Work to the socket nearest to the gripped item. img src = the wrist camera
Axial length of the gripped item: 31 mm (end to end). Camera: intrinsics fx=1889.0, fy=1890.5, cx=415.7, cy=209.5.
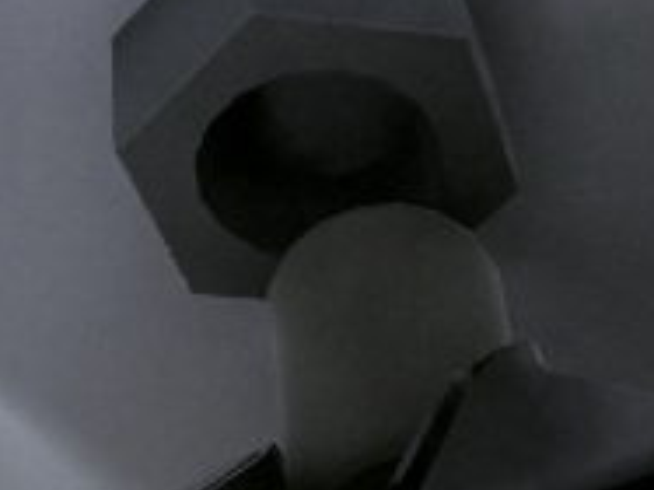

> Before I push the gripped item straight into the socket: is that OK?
No. Shift the gripped item 4.3 mm left and 13.8 mm toward the camera. Then slide it straight in.
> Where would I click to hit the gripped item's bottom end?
[385, 284]
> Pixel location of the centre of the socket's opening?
[323, 172]
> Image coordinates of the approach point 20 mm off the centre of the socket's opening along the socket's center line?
[344, 309]
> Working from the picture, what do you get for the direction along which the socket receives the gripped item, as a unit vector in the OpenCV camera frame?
[-0.13, -0.64, 0.75]
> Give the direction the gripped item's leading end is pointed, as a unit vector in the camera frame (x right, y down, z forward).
[-0.13, -0.65, 0.74]
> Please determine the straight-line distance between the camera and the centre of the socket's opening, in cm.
18.8 cm
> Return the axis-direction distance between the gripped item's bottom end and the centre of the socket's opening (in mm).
2.9
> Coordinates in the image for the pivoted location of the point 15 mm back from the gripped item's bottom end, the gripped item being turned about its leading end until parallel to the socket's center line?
[404, 388]
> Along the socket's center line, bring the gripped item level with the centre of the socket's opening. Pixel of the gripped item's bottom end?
[382, 265]
